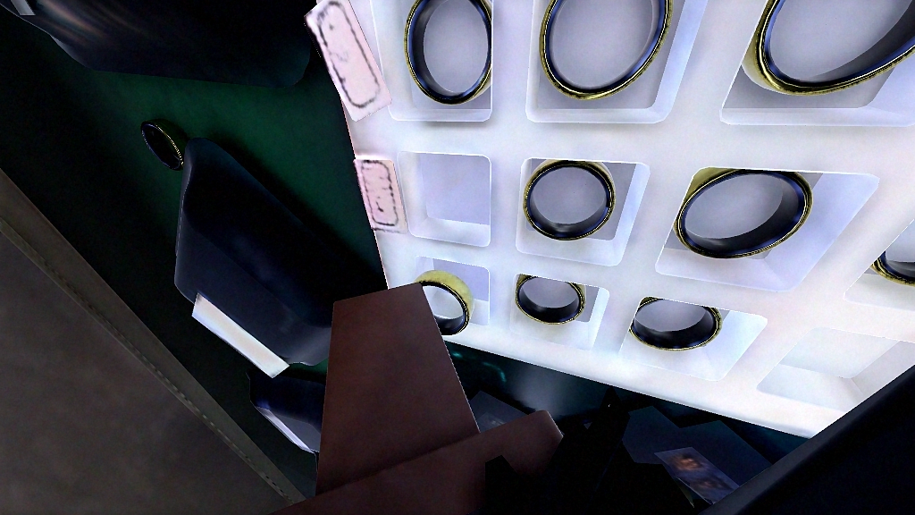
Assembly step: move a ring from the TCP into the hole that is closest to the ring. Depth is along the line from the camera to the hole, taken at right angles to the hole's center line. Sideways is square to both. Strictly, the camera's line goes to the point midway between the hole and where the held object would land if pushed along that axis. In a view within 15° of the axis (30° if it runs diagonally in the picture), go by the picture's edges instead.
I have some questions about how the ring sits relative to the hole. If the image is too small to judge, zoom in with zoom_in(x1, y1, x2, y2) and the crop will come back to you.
zoom_in(380, 200, 540, 360)
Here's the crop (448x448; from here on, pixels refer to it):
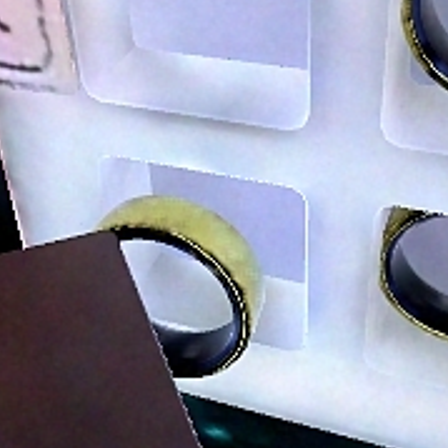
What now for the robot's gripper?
Tilt the ring's tail end 6 degrees farther from the camera, pivoting on its leading end. Shift the ring 2.0 mm right. Then guide it straight in.
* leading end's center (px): (177, 271)
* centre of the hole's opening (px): (203, 256)
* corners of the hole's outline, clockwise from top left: (95, 154), (305, 191), (304, 352), (122, 308)
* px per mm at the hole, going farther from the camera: 5.3
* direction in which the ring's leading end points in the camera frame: [0.30, -0.49, 0.82]
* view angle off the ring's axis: 43 degrees
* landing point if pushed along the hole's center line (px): (189, 249)
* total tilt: 6 degrees
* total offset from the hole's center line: 2.0 mm
